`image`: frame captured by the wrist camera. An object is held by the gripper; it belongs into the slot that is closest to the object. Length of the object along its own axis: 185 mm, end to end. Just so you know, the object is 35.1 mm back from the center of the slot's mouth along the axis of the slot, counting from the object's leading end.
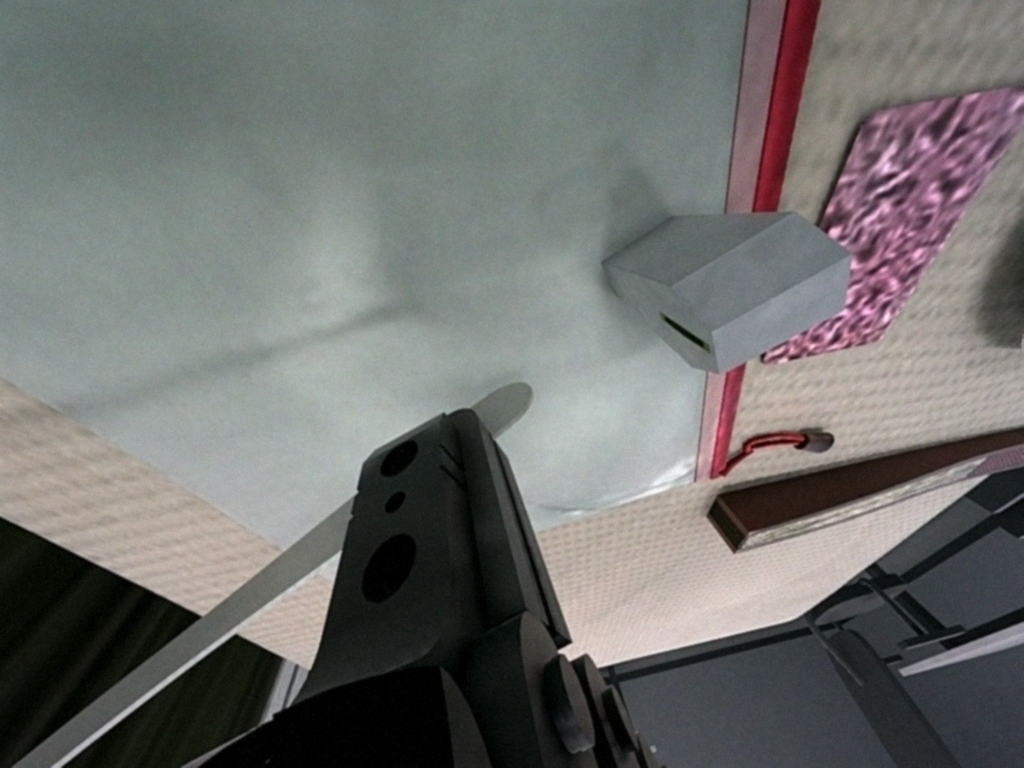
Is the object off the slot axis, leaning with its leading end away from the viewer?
Yes
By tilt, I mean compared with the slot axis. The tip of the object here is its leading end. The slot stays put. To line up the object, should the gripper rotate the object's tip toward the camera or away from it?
Rotate the tip 20° toward the camera.
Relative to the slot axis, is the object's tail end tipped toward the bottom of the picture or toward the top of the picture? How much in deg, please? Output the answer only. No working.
8° down
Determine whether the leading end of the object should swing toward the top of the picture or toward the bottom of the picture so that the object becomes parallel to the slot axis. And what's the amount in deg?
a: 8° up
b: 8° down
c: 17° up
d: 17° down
b
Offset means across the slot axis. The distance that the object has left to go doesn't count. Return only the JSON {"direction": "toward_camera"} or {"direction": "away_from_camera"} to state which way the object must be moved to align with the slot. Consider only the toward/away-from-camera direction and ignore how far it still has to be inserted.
{"direction": "away_from_camera"}
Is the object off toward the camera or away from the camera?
toward the camera
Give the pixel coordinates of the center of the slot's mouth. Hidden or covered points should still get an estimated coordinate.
(682, 331)
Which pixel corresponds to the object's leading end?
(529, 386)
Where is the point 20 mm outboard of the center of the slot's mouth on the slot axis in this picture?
(601, 377)
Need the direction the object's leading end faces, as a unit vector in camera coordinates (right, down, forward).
[0.79, -0.59, 0.17]
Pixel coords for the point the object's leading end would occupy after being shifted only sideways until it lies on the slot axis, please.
(546, 408)
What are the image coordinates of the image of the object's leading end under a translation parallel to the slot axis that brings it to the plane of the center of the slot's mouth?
(674, 301)
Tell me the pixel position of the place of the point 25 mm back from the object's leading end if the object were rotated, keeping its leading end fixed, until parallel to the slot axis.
(443, 437)
